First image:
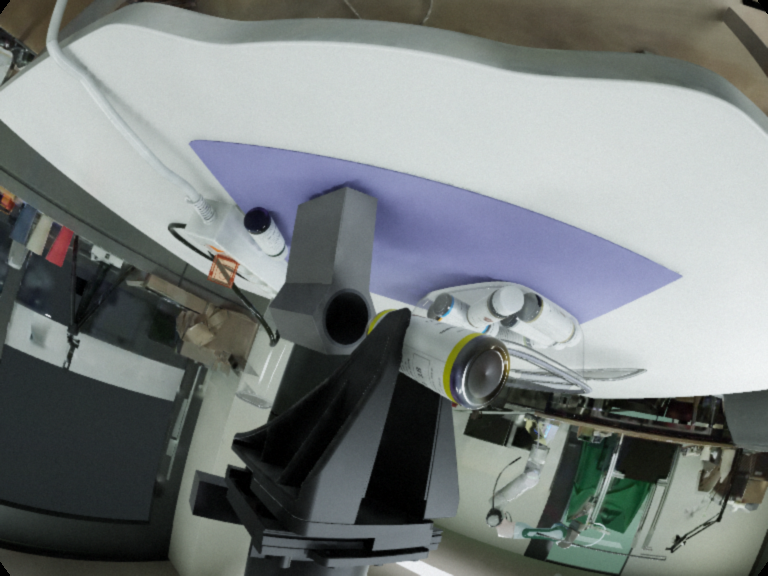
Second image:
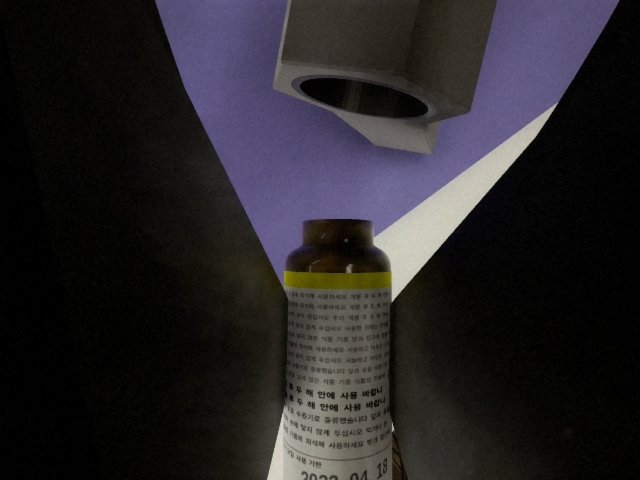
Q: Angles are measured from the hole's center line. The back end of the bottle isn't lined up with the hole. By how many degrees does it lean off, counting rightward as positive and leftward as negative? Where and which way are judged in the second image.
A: +12°

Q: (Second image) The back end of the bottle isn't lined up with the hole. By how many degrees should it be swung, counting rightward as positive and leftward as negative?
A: -12°

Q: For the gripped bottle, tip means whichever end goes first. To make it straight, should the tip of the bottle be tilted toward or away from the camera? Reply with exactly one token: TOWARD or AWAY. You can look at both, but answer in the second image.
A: TOWARD

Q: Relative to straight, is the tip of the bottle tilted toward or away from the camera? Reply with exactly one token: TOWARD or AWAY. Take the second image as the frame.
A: AWAY

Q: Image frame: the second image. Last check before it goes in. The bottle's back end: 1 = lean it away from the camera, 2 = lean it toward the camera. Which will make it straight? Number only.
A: 1

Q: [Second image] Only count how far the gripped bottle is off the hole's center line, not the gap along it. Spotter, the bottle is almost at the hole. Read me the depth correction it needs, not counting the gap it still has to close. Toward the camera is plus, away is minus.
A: -3 mm
